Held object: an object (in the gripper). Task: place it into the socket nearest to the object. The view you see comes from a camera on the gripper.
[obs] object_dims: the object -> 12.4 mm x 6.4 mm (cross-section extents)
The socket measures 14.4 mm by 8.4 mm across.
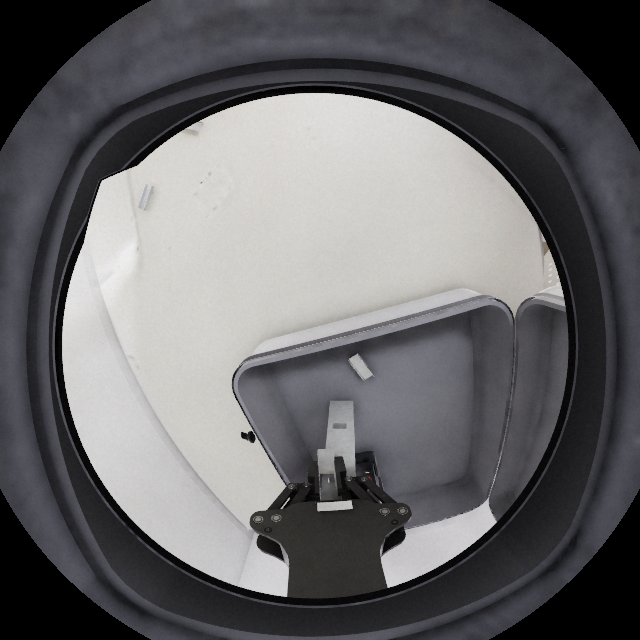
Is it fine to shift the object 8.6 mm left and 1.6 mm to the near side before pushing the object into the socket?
Not yet. That move goes the wrong way. Shift the object 8.6 mm right and 1.6 mm to the near side. Then slide it straight in.
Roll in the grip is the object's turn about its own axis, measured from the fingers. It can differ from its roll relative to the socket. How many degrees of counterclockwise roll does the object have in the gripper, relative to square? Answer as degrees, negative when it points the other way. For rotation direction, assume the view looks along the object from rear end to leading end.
-5
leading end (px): (326, 476)
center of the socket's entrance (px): (337, 478)
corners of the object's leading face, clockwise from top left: (319, 473), (334, 473), (334, 479), (318, 479)
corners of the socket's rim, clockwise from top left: (328, 474), (346, 475), (346, 482), (328, 482)
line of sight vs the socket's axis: 36 deg
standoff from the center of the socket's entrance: 1.8 mm
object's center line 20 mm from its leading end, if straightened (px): (326, 461)
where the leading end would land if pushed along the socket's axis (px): (326, 477)
